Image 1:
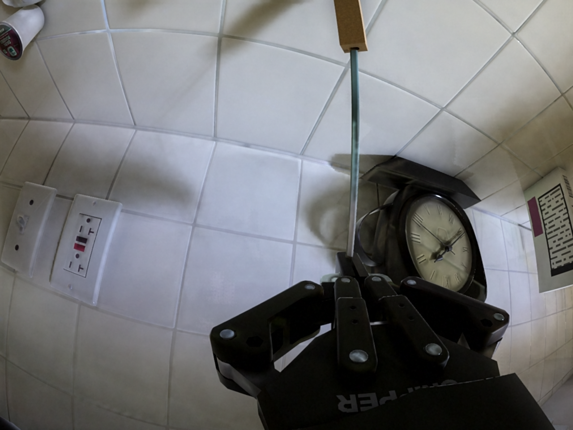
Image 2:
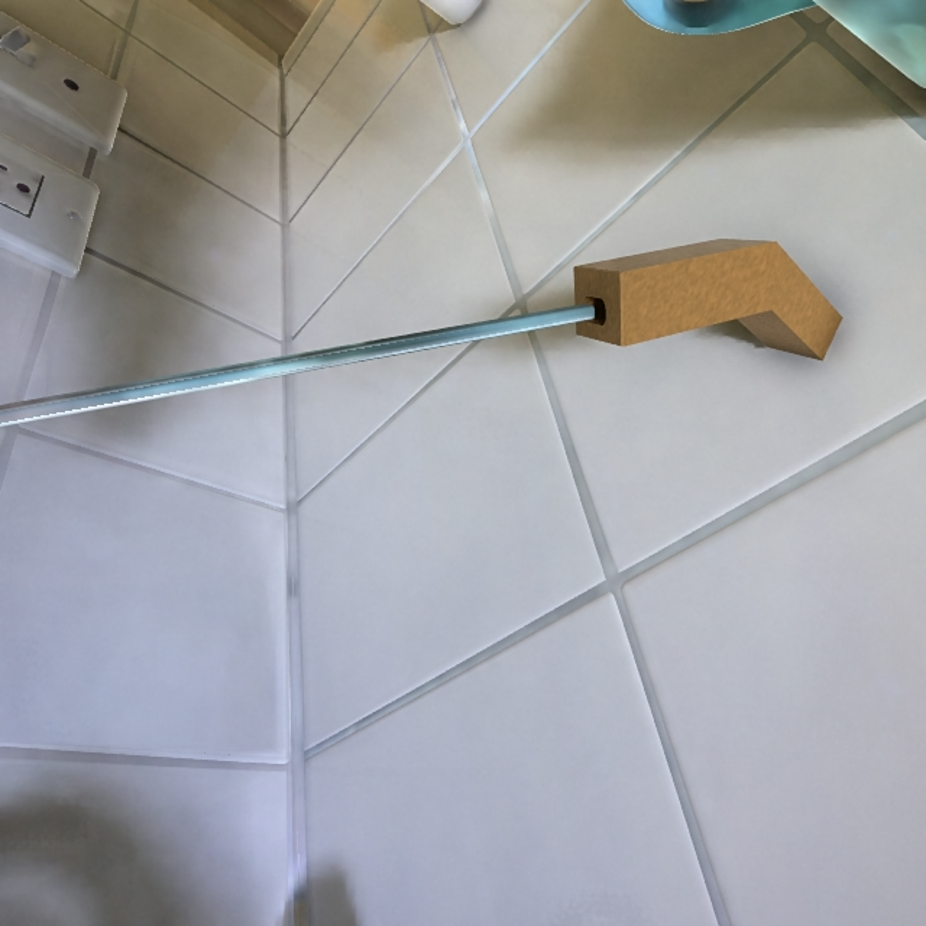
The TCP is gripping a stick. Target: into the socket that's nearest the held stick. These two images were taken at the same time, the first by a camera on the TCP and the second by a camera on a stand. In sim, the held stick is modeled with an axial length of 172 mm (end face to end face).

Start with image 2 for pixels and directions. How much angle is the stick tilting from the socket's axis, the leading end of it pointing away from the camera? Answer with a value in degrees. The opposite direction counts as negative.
-3
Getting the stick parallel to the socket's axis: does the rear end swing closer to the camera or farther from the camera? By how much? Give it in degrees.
3° closer
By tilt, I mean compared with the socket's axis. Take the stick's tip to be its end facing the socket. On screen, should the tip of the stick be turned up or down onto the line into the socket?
up
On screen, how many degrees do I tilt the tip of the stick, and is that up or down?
2°, up
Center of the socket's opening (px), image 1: (353, 48)
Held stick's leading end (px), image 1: (353, 50)
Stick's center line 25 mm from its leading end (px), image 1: (355, 90)
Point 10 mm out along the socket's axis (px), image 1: (355, 64)
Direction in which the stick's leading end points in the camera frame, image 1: [0.00, -0.97, -0.24]
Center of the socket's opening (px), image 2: (594, 310)
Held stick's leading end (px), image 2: (588, 311)
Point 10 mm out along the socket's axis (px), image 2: (550, 320)
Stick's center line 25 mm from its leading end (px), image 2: (467, 332)
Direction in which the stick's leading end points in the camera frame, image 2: [0.92, -0.22, 0.33]
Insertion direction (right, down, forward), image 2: [0.89, -0.26, 0.37]
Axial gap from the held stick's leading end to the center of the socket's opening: 1.4 mm
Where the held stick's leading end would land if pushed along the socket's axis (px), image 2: (594, 310)
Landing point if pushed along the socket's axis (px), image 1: (353, 48)
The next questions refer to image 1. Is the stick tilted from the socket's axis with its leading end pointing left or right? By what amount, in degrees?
4° right
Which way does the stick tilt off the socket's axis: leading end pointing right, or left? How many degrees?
4° right
